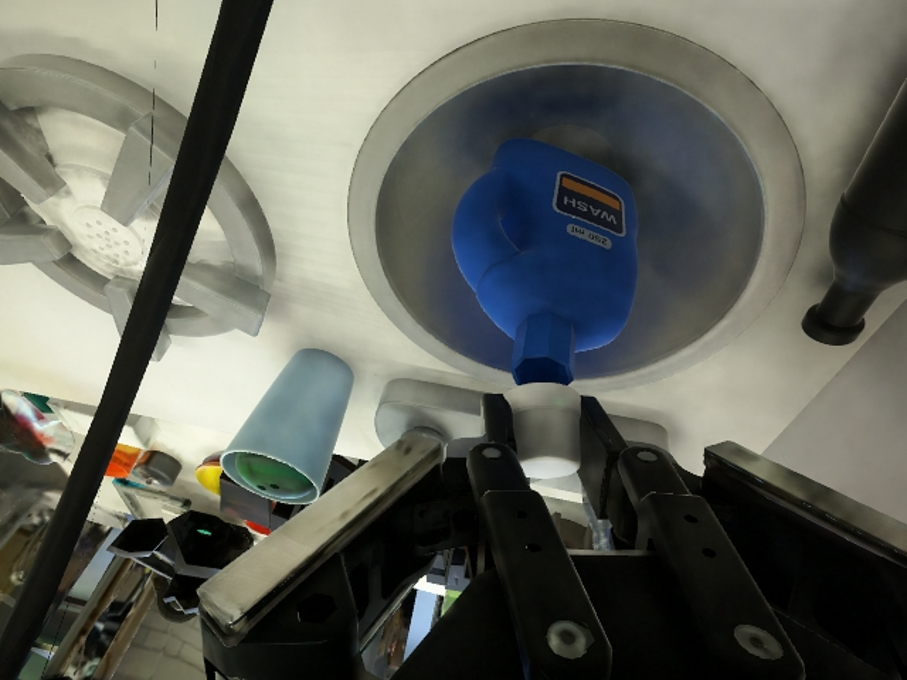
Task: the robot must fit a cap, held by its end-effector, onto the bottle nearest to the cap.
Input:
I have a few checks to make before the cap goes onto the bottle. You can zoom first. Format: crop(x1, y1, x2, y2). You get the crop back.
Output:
crop(460, 330, 630, 500)
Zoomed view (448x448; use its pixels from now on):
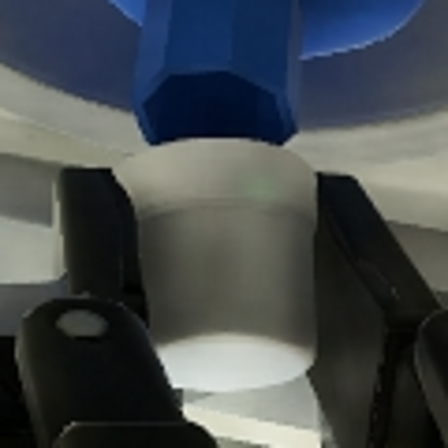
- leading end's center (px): (209, 182)
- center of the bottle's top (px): (212, 117)
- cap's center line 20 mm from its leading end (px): (219, 341)
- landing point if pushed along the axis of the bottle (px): (212, 157)
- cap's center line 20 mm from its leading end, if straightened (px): (195, 322)
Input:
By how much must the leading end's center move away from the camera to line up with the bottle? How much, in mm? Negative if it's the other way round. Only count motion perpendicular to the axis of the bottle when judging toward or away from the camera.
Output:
-8
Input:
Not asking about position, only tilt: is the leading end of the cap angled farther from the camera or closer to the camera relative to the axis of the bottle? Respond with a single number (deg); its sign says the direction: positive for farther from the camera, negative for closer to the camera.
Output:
-13
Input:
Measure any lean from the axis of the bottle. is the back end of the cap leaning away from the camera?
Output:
yes
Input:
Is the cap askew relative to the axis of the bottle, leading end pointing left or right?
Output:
left
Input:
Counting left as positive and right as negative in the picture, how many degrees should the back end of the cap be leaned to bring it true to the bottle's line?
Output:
9°
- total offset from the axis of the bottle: 8 mm
